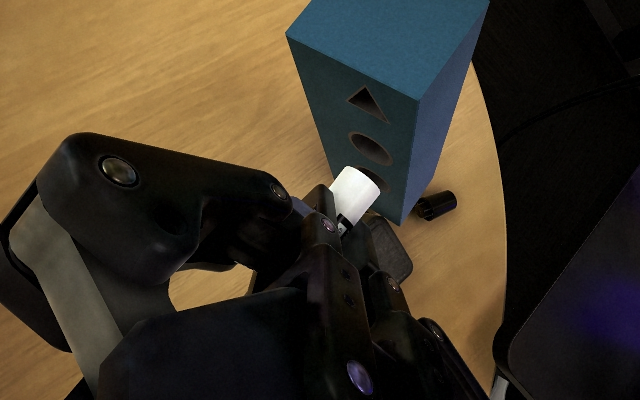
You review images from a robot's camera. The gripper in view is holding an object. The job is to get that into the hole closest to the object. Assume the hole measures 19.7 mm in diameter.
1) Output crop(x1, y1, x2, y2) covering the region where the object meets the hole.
crop(320, 140, 430, 250)
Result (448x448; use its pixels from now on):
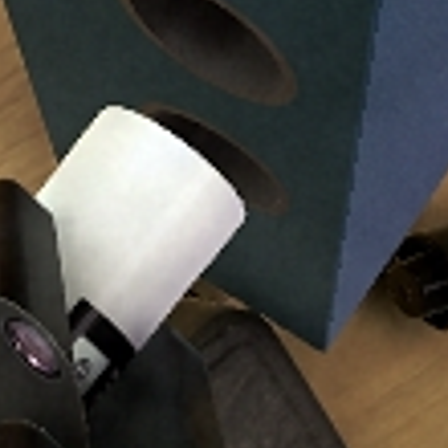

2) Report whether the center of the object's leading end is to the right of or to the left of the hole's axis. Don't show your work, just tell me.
right

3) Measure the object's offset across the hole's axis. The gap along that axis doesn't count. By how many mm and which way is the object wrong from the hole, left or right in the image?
5.1 mm right

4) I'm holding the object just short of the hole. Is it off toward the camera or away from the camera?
It's off toward the camera.

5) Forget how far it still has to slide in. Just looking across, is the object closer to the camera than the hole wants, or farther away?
closer

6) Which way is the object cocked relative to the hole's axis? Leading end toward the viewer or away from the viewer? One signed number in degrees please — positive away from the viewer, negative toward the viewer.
-2

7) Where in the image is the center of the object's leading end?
[175, 162]

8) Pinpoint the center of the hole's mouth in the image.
[204, 36]

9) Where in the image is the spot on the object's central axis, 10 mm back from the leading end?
[115, 237]

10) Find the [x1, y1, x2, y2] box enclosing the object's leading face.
[105, 103, 247, 219]

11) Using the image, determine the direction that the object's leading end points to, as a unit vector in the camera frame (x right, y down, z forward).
[0.62, -0.77, 0.13]

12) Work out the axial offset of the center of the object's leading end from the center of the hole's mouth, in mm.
14.3 mm

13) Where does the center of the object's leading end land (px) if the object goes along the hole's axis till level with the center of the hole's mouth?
[252, 53]

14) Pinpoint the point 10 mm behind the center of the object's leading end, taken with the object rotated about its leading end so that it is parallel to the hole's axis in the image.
[119, 240]
